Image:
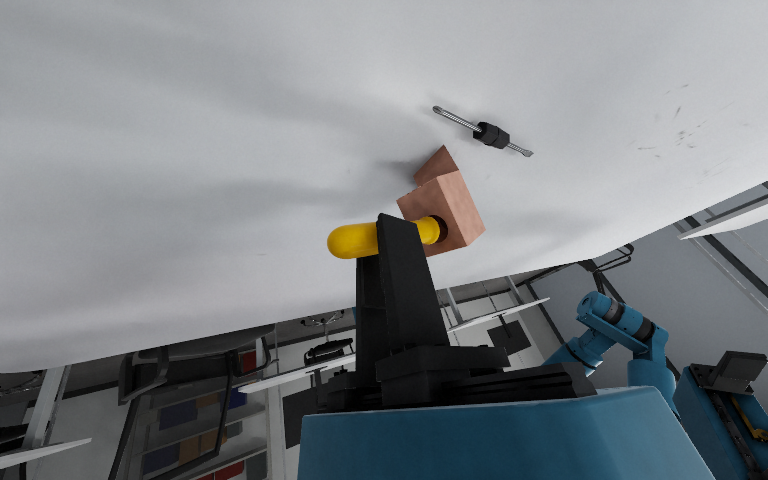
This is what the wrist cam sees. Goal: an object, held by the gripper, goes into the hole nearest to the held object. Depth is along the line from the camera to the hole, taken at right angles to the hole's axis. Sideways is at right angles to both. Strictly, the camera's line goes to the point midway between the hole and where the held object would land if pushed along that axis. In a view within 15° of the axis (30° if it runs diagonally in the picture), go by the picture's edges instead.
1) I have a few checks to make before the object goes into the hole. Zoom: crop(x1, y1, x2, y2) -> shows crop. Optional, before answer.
crop(360, 180, 500, 320)
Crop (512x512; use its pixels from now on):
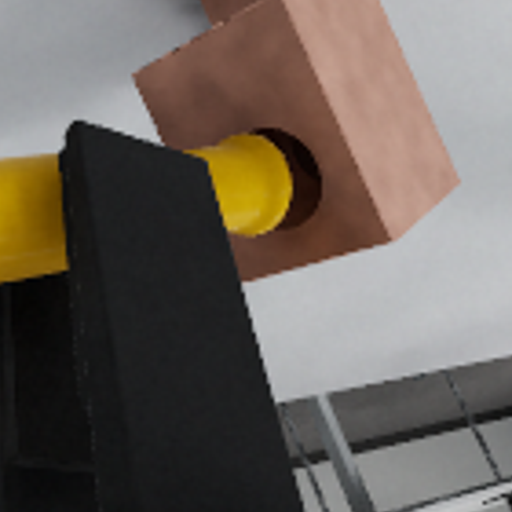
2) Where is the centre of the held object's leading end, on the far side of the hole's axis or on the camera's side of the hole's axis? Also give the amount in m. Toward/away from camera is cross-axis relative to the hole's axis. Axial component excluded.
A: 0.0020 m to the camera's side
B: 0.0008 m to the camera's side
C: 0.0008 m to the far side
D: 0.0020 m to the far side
D
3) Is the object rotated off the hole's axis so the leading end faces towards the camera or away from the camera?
Towards
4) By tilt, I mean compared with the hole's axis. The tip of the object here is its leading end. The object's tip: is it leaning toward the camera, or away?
toward
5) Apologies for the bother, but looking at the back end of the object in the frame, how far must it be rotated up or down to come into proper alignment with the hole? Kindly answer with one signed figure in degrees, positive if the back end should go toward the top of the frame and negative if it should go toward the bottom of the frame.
-14°
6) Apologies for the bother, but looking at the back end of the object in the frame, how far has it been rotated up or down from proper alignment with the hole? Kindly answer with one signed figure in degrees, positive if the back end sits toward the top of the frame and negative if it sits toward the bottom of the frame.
+14°
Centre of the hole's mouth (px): (272, 179)
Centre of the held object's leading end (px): (253, 183)
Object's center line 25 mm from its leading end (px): (159, 197)
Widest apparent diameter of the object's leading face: 101 px
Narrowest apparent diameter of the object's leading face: 79 px
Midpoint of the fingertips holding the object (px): (92, 199)
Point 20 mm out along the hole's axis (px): (216, 213)
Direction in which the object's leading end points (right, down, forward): [0.76, -0.12, 0.64]
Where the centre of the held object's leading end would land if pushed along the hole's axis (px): (261, 178)
